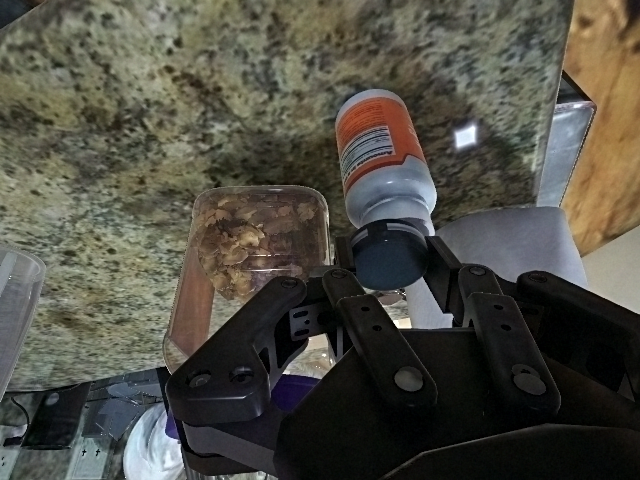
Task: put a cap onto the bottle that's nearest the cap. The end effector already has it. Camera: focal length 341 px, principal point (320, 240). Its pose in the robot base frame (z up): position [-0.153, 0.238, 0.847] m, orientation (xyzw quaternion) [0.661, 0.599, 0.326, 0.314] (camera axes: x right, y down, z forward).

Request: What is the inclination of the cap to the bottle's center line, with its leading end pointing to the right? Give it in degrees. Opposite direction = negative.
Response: 0
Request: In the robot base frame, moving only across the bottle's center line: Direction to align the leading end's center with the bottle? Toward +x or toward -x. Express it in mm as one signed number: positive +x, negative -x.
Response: 3.0
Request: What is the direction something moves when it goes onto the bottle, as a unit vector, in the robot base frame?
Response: [0.00, 0.00, -1.00]
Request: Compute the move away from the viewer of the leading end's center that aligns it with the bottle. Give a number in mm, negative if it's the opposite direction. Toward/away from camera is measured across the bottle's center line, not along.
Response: 4.8
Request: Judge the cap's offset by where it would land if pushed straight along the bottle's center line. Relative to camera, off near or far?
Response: Near
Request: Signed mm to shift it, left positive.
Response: -7.6 mm
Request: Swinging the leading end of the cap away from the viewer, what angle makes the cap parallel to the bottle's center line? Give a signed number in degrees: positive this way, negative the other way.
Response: -10
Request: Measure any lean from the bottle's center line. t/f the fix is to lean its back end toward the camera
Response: false
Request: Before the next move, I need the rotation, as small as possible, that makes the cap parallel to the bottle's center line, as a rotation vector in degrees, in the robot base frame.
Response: [-2, 9, 0]
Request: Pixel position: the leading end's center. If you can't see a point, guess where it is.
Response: (385, 247)
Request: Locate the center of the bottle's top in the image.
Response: (399, 239)
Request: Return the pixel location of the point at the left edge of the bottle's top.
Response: (364, 247)
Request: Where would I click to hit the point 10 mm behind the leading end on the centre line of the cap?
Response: (388, 261)
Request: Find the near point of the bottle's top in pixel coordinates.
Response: (395, 218)
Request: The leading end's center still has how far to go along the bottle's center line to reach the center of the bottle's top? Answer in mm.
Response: 5.8 mm
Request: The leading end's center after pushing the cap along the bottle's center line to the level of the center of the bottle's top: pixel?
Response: (383, 237)
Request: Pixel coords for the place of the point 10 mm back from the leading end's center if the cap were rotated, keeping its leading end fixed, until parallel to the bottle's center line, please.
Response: (388, 263)
